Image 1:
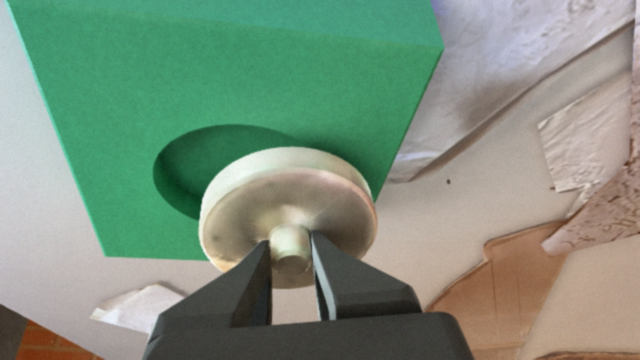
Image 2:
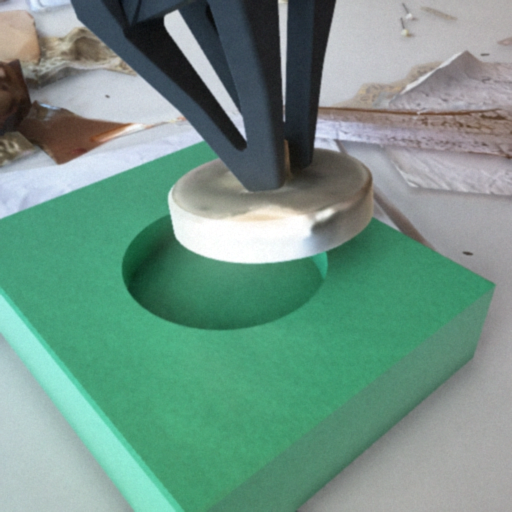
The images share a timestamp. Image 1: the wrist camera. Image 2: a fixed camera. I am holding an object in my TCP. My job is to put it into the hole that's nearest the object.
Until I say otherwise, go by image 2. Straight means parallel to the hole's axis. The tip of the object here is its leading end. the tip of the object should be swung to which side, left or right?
left
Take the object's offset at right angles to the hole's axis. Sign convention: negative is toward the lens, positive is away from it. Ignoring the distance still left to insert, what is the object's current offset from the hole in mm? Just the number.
9.8
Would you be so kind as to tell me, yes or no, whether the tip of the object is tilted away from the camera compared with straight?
No
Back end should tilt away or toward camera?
toward
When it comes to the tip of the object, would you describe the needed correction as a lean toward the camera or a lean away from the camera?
Away
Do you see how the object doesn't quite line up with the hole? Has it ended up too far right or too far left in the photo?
It's ended up too far right.
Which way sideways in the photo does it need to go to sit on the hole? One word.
left
